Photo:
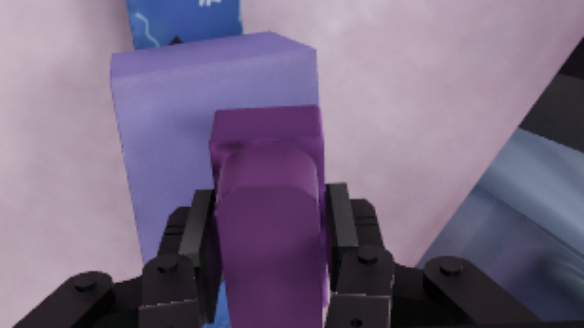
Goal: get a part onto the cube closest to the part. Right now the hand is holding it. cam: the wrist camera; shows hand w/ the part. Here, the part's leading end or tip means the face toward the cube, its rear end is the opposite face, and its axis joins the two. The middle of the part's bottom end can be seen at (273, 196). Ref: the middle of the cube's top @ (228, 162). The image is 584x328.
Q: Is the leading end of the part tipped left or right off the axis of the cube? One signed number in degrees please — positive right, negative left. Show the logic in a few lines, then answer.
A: Leading end at (273, 196)
30 mm back along its center line: (272, 258)
If it were straight, that would be at (298, 230)
The difference has a component of 24.5 px left
At about 3.55 px/mm, that's 24.5 / 3.55 = 6.9 mm
Its rear end leans asin(6.9 / 30) = 13° that way, so its leading end points right
So: 13
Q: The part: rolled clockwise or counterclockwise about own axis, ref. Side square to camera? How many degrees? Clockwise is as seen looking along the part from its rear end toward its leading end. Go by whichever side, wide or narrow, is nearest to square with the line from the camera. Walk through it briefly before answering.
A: Across its leading end, its midline runs from (224, 199) to (323, 194)
Square to the camera, that would run from (224, 195) to (323, 197)
So it's rolled about 5° counterclockwise
So: Counterclockwise, 5 degrees
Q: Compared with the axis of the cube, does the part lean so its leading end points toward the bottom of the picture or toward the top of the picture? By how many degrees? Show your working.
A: Leading end at (273, 196)
30 mm back along its center line: (272, 258)
If it were straight, that would be at (298, 230)
The difference has a component of 28.0 px toward the bottom of the picture
At about 3.37 px/mm, that's 28.0 / 3.37 = 8.3 mm
Its rear end leans asin(8.3 / 30) = 16° that way, so its leading end points toward the top of the picture
So: Up, 16 degrees
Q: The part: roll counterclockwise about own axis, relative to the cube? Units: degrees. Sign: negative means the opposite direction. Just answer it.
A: -1
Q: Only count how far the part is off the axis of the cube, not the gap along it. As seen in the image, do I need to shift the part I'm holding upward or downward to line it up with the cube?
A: upward
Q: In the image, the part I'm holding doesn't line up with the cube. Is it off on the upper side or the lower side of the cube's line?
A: lower
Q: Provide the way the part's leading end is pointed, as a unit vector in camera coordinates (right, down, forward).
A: [0.01, -0.58, 0.82]
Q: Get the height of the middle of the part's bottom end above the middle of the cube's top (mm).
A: 30.2 mm
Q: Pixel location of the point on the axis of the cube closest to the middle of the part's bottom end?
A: (245, 188)
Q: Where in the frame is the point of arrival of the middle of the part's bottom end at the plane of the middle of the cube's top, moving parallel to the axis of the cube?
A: (254, 170)
